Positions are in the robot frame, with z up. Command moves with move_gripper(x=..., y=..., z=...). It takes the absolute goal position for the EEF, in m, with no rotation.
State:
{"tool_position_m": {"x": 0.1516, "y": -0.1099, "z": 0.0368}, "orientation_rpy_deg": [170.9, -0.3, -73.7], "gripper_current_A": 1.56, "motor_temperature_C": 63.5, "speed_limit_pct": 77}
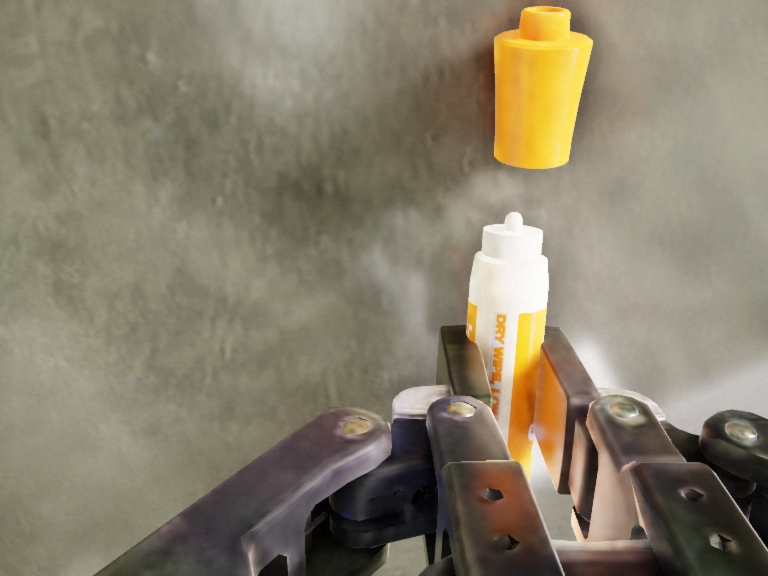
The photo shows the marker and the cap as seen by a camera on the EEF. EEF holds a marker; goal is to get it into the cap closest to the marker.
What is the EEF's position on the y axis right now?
-0.1099

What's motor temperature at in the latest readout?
63.5 C
